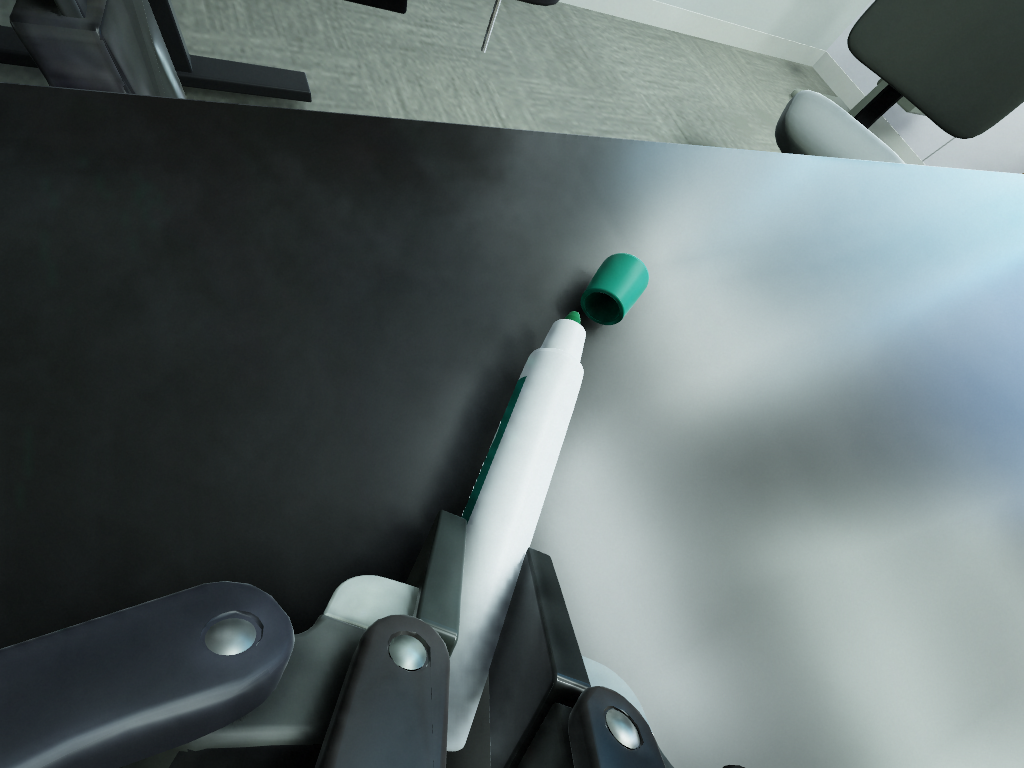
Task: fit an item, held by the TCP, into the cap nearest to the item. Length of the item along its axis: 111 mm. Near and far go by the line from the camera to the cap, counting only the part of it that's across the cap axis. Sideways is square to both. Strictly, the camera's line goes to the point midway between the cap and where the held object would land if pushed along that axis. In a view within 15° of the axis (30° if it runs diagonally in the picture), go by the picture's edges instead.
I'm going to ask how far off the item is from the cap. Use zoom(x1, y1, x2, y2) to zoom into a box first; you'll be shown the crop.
zoom(430, 210, 670, 450)
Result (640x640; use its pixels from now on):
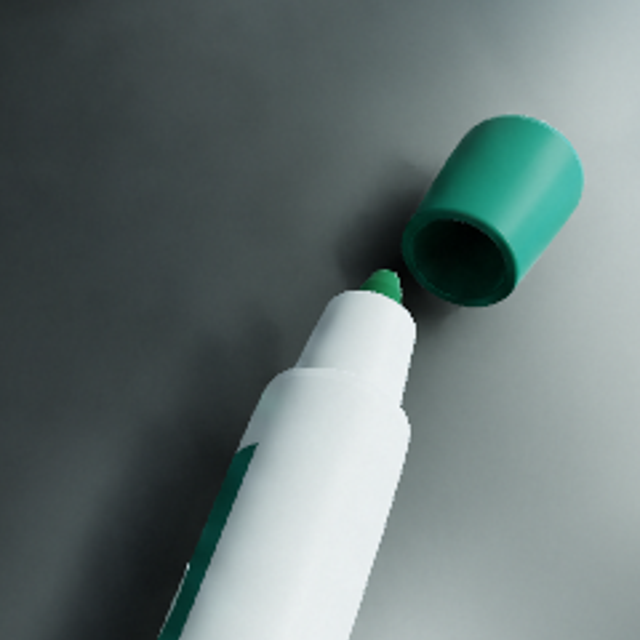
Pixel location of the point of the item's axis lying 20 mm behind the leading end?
(339, 406)
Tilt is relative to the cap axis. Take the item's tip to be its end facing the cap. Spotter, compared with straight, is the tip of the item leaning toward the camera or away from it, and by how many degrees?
Toward the camera, 3°
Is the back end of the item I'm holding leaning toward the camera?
No.
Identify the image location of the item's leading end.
(386, 277)
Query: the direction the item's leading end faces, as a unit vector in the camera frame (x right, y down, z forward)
[0.34, -0.82, 0.46]
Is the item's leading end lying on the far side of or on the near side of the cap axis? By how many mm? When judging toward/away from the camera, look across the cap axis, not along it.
Near side, 5.7 mm
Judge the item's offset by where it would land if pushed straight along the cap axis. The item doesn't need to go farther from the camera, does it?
Yes, it does.
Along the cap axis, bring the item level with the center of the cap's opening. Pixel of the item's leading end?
(442, 208)
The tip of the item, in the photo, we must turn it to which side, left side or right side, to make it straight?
right
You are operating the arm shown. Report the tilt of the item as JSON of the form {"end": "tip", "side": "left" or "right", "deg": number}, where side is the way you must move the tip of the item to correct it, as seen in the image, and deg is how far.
{"end": "tip", "side": "right", "deg": 14}
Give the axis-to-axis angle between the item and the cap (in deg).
15°
